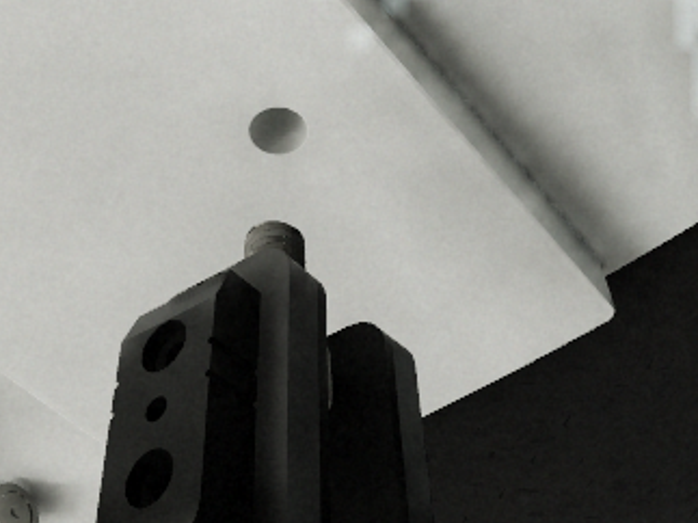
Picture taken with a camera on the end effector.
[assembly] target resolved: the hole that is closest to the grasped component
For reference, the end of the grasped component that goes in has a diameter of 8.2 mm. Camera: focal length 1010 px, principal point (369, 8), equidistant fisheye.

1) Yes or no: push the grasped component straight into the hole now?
Yes. It's lined up and straight, so slide it straight in.

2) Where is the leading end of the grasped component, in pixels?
(274, 240)

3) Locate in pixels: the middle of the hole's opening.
(278, 131)

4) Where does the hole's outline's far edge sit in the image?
(277, 154)

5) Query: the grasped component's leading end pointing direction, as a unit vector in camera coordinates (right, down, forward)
[-0.08, -0.51, 0.86]

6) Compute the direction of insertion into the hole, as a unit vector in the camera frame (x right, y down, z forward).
[-0.06, -0.48, 0.87]

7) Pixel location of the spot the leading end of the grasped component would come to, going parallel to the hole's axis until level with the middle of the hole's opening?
(276, 131)
